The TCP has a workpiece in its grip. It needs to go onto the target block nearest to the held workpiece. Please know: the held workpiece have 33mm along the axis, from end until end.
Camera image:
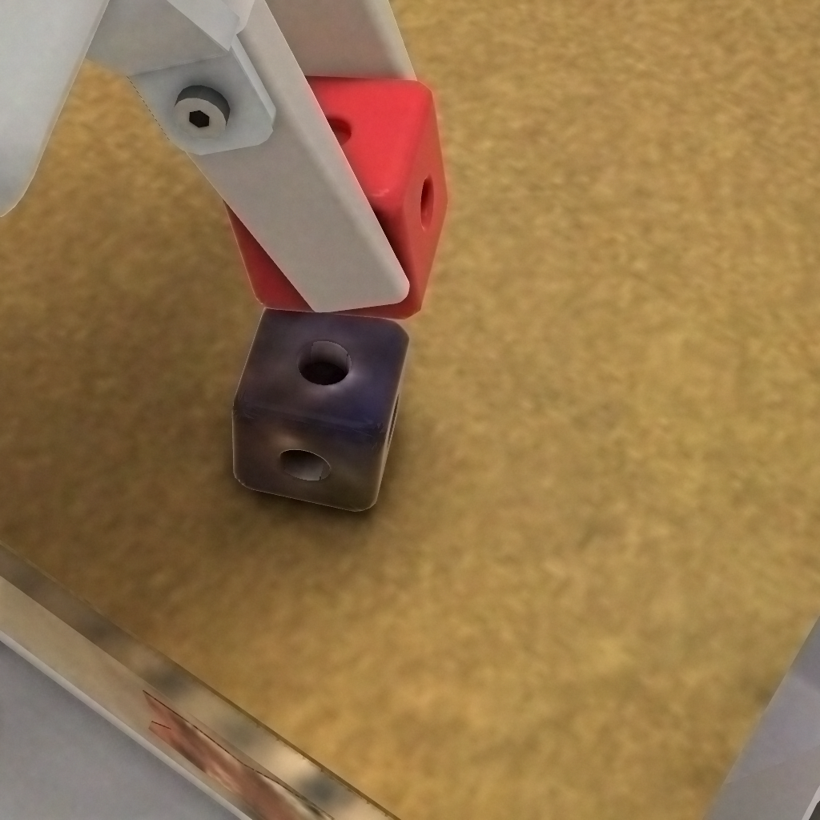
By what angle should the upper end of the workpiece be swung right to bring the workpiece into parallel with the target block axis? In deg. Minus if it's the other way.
12

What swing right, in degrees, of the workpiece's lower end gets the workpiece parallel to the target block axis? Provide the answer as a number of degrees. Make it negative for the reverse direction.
-12

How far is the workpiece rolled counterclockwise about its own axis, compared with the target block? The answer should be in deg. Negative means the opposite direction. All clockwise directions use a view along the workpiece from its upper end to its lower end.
-1

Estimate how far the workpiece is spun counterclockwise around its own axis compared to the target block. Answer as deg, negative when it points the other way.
-1

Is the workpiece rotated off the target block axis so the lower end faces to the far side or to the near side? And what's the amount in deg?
1° to the near side

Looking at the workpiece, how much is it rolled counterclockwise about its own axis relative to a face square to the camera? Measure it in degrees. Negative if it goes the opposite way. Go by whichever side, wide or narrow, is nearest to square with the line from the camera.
-23
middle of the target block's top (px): (324, 361)
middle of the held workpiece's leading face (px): (355, 256)
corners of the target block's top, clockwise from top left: (269, 291), (410, 320), (381, 436), (232, 405)
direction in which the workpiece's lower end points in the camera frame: [0.13, 0.59, 0.80]
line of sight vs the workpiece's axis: 44°
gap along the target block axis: 35.8 mm
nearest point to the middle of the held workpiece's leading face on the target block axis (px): (330, 254)
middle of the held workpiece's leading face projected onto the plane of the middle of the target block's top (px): (346, 363)
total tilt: 13°
